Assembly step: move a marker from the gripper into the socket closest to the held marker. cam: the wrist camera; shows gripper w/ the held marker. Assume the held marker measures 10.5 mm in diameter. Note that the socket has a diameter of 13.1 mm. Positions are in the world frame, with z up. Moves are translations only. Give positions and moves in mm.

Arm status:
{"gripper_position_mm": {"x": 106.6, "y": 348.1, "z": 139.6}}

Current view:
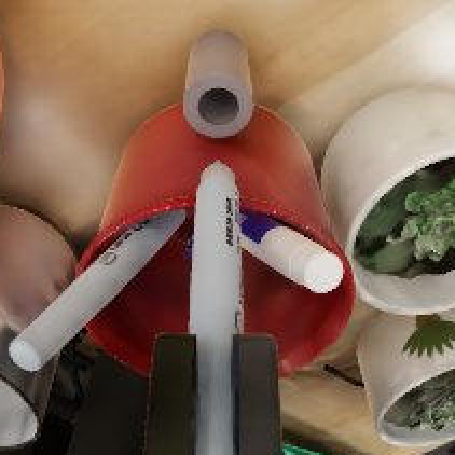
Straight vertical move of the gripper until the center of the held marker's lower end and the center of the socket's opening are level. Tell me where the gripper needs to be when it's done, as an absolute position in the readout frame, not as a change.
{"x": 106.6, "y": 348.1, "z": 113.0}
